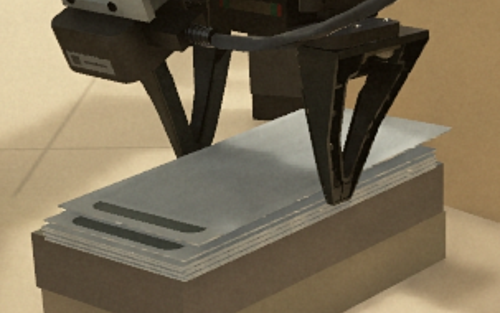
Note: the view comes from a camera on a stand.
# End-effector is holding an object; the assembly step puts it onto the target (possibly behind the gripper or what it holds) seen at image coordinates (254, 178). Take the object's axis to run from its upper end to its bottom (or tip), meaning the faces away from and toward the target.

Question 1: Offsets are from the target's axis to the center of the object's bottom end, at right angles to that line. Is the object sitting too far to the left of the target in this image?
No
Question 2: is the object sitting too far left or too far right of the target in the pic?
too far right
